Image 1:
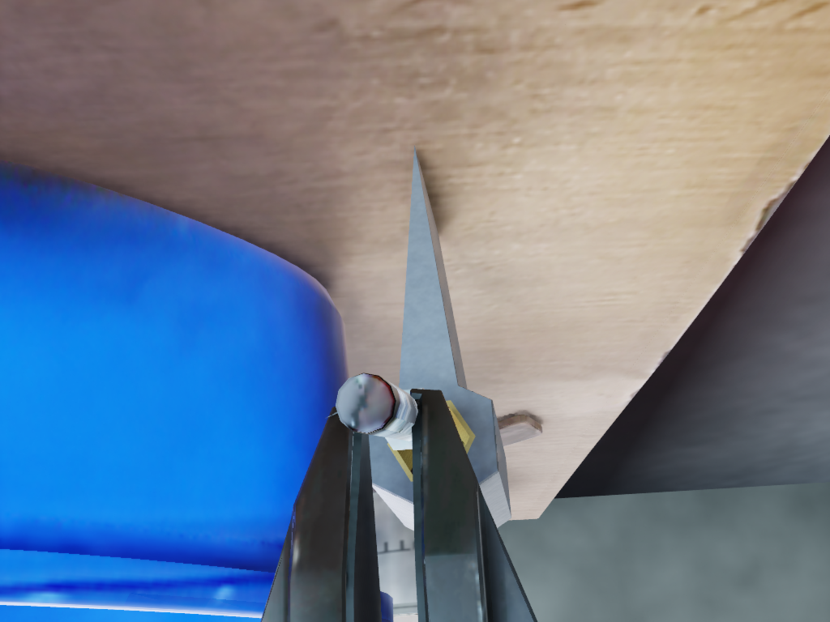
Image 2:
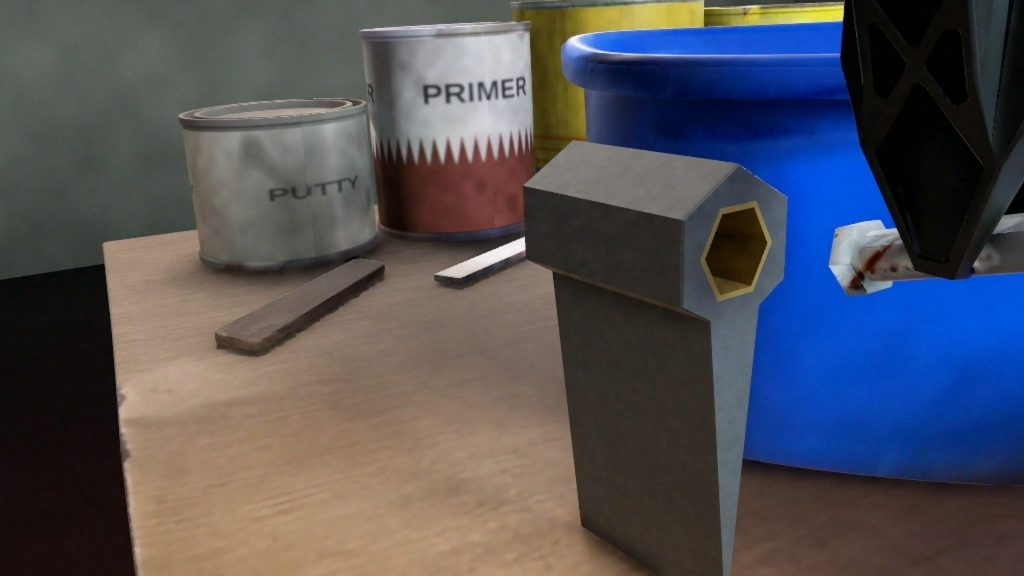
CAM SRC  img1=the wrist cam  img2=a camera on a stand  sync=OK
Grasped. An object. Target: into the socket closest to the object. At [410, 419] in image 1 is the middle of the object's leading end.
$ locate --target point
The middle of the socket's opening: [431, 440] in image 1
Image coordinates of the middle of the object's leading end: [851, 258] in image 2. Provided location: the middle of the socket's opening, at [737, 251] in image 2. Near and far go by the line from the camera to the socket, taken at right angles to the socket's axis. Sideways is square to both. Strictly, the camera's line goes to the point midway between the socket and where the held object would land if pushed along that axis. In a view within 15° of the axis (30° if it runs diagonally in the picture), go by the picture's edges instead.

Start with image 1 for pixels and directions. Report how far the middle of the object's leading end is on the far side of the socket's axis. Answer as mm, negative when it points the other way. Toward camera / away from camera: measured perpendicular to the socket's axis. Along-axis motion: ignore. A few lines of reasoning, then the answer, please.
Image 1: leading end at [410, 419], socket at [431, 440]
Image 2: leading end at [851, 258], socket at [737, 251]
Let g be the gap along the axis, d the offset away from image 1's camera, and s the offset to the right in image 1
s ≈ -1.7 mm
In image 1 it looks 4.8 mm out along the axis: 0.32 g + 0.95 d + 0.01 s = 4.8
In image 2 it looks 16.6 mm out along the axis: 0.77 g + 0.42 d - 0.47 s = 16.6
Solving: g = 21.8 mm, d = -2.3 mm
Answer: -2.3

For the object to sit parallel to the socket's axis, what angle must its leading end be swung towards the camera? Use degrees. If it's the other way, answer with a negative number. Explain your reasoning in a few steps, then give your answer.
Leading end at [410, 419]
30 mm back along its center line: [385, 410]
If it were straight, that would be at [376, 354]
The difference has a component of 50.2 px closer to the camera
At about 6.41 px/mm, that's 50.2 / 6.41 = 7.8 mm
Its rear end leans asin(7.8 / 30) = 15° that way, so its leading end points farther from the camera
Answer: +15

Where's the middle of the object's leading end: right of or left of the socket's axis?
Left
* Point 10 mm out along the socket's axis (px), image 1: [423, 424]
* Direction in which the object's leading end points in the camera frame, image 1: [0.11, 0.17, 0.98]
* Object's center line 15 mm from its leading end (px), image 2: [943, 250]
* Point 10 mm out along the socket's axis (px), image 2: [785, 262]
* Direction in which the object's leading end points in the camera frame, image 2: [-0.53, 0.05, 0.85]
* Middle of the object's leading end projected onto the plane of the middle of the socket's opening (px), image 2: [740, 234]
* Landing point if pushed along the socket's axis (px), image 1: [428, 453]

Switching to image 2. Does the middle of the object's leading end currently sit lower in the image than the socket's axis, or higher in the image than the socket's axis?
Higher

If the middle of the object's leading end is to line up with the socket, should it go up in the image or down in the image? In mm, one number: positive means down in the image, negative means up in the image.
+2.8

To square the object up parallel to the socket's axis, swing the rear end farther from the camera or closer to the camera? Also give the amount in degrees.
7° farther
